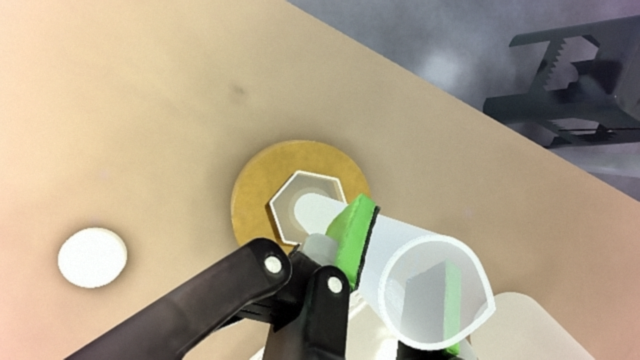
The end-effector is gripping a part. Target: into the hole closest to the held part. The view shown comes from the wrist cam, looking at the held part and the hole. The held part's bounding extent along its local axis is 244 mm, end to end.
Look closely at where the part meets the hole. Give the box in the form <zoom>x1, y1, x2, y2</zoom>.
<zoom>270, 0, 630, 360</zoom>
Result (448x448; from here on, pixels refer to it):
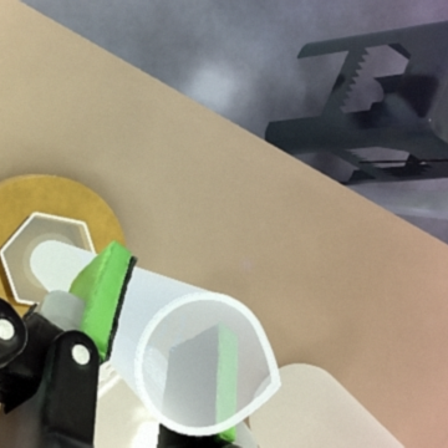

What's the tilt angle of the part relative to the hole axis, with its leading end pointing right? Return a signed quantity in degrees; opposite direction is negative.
+5

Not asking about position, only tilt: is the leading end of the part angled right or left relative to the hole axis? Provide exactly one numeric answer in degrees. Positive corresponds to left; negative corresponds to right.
-5

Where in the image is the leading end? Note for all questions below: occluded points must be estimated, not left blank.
[50, 261]

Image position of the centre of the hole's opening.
[44, 264]

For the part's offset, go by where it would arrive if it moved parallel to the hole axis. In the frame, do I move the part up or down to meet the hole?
down

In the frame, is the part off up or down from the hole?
up

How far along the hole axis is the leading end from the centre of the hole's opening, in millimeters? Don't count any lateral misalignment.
Can't tell exactly from this far: probably 0 to 32 mm. A closer look would help.

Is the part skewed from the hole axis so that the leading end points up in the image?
No

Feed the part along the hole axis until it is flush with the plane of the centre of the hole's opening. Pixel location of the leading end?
[48, 258]

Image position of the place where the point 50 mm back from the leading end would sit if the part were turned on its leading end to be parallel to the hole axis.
[68, 277]

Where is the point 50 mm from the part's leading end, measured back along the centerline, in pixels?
[61, 268]
